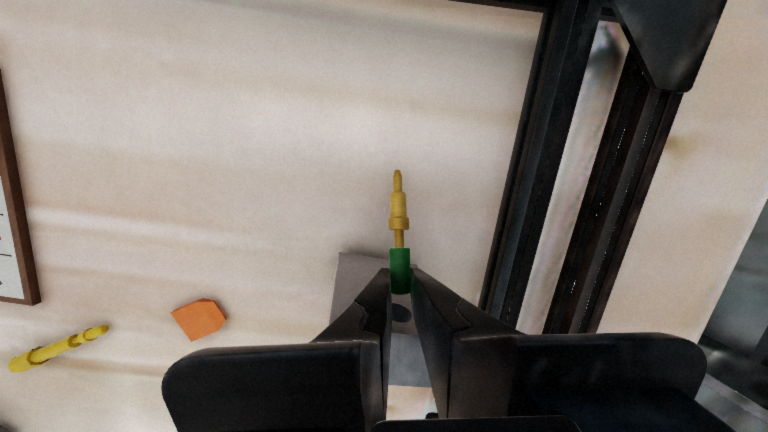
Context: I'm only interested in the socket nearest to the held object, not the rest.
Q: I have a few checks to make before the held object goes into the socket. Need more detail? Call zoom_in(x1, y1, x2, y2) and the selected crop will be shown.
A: zoom_in(310, 170, 490, 350)
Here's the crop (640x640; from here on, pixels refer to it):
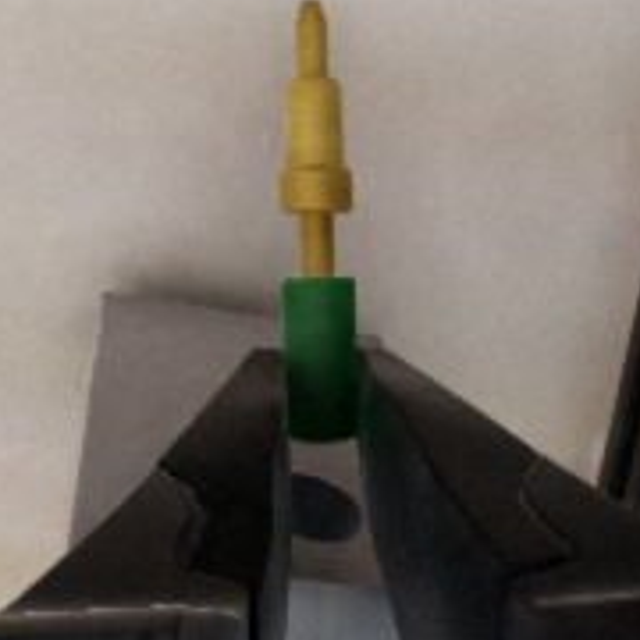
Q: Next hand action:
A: Swing the held object's back end 17° right and 14° towards the camera, pivoting on its leading end. Shift the held object 0.003 m away from the camera. Then guide it straight in.
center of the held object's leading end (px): [321, 434]
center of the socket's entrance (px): [311, 506]
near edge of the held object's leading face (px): [315, 444]
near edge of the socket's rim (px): [303, 537]
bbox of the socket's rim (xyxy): [260, 473, 362, 542]
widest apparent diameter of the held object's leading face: 76 px
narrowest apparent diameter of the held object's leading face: 19 px
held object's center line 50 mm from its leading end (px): [311, 45]
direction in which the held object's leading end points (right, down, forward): [0.02, 1.00, -0.07]
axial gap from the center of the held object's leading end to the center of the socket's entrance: 0.012 m
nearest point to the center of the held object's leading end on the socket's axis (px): [333, 428]
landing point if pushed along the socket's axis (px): [299, 514]
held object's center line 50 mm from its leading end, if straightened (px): [428, 48]
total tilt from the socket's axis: 22°
